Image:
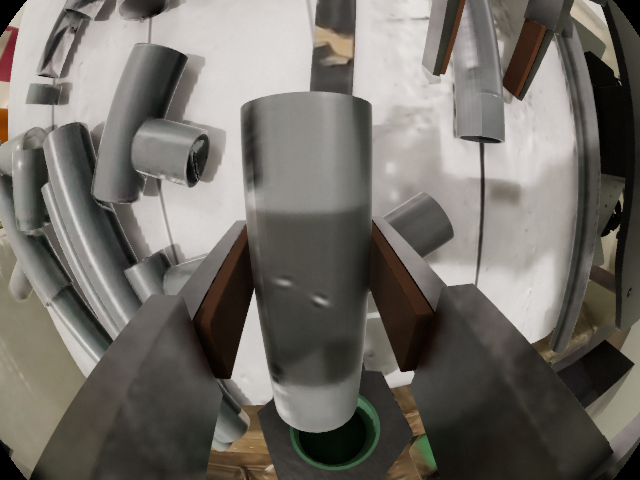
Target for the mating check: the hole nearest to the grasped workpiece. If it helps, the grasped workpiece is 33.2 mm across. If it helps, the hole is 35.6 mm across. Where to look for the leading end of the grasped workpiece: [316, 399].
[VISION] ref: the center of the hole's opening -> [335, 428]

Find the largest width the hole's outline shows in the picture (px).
83
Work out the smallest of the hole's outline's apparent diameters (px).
75
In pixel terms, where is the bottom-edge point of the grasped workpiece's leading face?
[315, 433]
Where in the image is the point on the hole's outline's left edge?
[293, 428]
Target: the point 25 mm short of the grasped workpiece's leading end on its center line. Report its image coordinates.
[314, 357]
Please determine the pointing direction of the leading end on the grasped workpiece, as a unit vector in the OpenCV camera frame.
[0.02, 0.95, 0.31]
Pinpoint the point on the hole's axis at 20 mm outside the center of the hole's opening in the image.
[337, 423]
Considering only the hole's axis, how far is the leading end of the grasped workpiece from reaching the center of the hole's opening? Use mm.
Can't tell exactly from nearly end-on: about 0 to 13 mm. A side view would settle it.
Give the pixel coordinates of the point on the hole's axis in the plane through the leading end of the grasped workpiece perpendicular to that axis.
[336, 426]
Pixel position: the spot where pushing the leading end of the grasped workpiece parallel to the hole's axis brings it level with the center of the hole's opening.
[316, 404]
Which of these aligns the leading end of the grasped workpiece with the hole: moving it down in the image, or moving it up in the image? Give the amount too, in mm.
11 mm down
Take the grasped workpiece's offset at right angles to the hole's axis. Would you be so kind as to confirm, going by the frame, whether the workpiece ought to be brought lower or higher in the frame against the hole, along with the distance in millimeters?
Lower, 11 mm
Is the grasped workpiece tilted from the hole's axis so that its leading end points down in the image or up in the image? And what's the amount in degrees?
25 degrees down
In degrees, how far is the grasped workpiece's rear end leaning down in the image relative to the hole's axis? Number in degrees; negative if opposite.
-25
